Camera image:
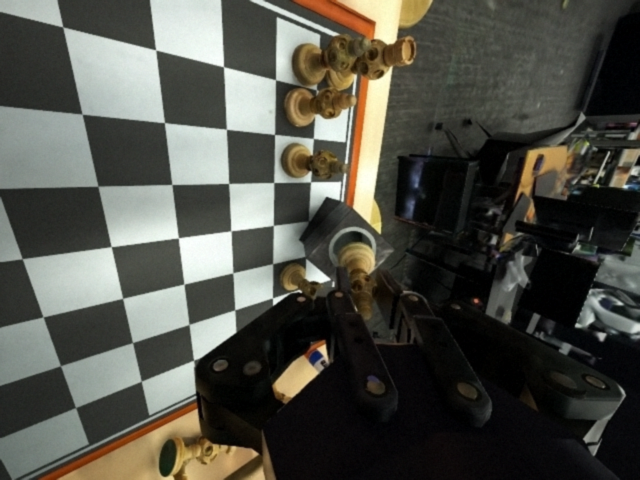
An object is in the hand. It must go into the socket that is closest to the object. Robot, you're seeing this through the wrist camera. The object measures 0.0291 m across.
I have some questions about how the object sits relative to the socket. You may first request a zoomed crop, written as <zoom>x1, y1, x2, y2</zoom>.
<zoom>320, 210, 450, 340</zoom>
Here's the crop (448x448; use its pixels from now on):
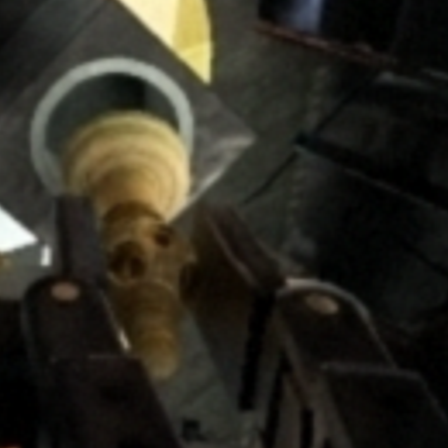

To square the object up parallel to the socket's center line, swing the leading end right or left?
Left

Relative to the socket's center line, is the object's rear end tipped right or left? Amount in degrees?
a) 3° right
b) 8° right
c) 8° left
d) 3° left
c

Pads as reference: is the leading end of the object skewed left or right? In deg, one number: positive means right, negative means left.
1

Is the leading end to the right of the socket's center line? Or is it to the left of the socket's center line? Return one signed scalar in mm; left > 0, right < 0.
-1

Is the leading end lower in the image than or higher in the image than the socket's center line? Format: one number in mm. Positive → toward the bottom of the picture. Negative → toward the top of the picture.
4

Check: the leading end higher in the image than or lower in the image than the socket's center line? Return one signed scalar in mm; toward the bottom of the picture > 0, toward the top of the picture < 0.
4

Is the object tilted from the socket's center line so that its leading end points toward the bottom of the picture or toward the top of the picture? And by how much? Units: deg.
9° up

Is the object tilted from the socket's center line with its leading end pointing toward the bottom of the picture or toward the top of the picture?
Up

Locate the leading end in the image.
(123, 163)

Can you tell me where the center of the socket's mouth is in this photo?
(112, 138)

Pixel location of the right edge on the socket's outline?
(180, 136)

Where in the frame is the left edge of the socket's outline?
(44, 140)

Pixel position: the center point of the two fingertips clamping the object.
(138, 241)

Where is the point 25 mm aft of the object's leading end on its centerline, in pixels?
(134, 220)

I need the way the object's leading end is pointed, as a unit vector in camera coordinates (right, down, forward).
[0.04, -0.41, 0.91]

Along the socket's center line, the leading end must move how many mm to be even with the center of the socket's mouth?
6 mm

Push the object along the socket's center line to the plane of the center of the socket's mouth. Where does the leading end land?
(117, 155)

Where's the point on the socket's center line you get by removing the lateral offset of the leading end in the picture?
(119, 146)
